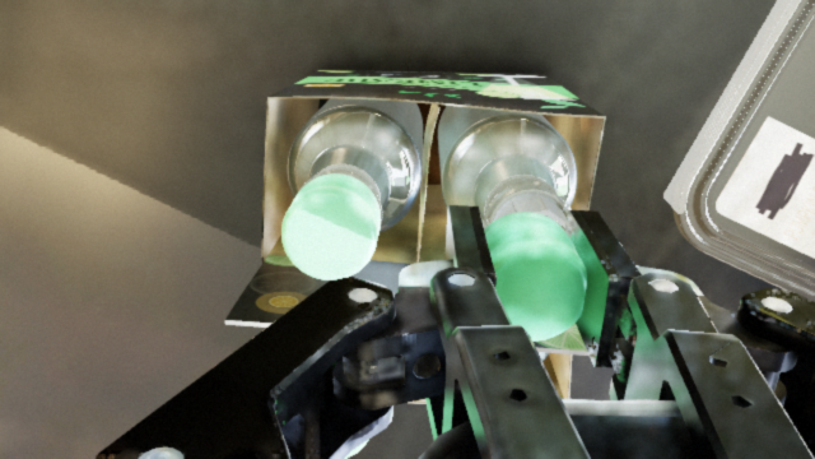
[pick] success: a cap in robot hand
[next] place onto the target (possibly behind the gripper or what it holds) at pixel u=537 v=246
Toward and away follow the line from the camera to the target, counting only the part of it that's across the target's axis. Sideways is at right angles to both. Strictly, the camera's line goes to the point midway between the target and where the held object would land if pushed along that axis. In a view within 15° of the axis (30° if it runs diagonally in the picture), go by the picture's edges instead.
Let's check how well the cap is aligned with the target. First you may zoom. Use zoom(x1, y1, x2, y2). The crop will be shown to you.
zoom(380, 150, 580, 350)
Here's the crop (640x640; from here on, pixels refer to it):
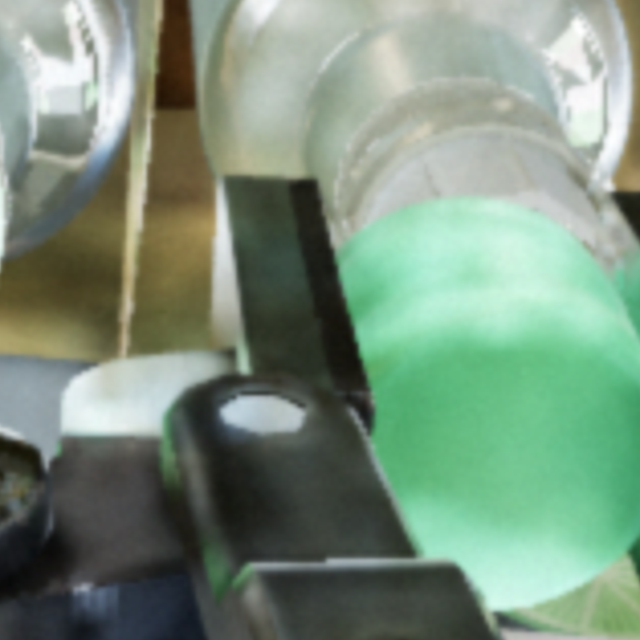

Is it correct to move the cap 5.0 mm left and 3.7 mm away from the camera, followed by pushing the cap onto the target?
No. That move goes the wrong way. Swing the cap's tail end 6° toward the camera, pivoting on its leading end. Shift the cap 5.0 mm right and 3.7 mm away from the camera. Then push it straight on.

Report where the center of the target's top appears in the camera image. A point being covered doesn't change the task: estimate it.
(505, 306)

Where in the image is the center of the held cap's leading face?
(452, 345)

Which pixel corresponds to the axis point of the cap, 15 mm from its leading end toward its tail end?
(488, 441)

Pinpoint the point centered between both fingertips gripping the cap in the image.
(446, 300)

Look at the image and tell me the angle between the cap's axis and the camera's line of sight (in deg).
29°

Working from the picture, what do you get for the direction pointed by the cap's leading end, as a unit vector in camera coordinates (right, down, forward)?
[-0.02, -0.42, 0.91]

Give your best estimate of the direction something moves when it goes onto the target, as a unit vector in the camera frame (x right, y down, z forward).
[0.03, -0.32, 0.95]

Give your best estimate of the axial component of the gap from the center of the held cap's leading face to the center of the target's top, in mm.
12.7 mm

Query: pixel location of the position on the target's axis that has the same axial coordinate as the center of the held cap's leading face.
(531, 363)

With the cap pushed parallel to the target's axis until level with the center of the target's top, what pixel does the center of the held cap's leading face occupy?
(432, 289)
